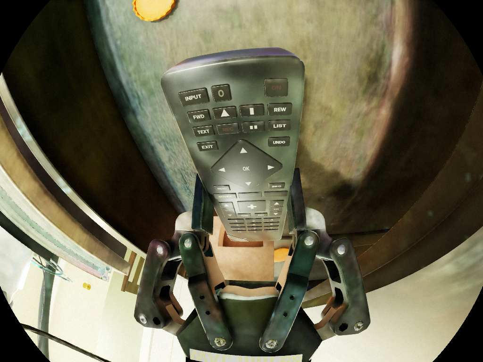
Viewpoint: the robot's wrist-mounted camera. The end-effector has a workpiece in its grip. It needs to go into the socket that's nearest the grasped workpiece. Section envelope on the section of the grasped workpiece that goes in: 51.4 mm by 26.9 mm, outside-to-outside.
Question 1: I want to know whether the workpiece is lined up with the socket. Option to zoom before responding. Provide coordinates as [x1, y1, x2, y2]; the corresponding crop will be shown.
[100, 0, 400, 300]
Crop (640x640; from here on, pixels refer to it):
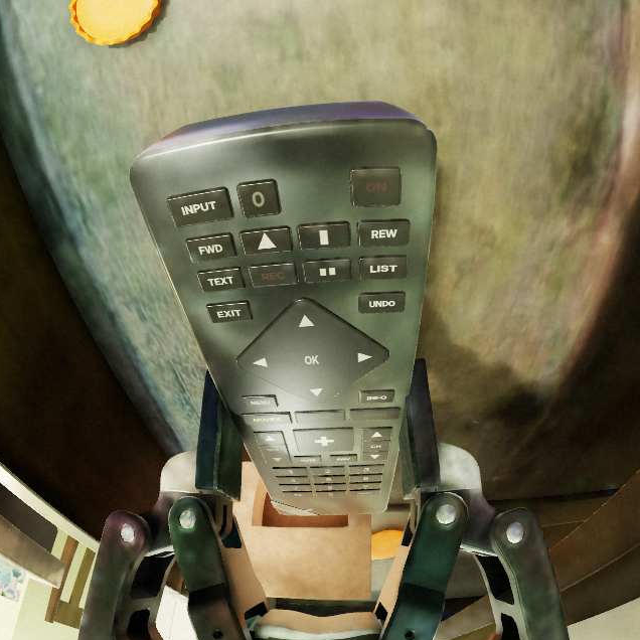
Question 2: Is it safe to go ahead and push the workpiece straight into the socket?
No. Tilt the workpiece's back end 13 degrees down in the image, pivoting on its leading end. Shift the workpiece 18 mm left and 2 mm down in the image. Then guide it straight in.
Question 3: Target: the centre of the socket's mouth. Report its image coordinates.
(300, 501)
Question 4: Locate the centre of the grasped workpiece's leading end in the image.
(332, 490)
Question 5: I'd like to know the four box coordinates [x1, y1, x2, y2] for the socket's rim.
[251, 475, 348, 527]
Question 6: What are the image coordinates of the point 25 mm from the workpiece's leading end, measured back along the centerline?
(329, 468)
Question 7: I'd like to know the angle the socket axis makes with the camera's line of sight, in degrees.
10
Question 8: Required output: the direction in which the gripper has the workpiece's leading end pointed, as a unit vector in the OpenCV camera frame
[0.12, 0.61, 0.78]
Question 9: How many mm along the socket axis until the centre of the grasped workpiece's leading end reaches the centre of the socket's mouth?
Unclear from nearly end-on: roughly 9 to 32 mm. A side view would settle it.
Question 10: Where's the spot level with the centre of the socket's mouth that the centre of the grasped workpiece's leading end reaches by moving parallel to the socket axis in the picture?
(333, 497)
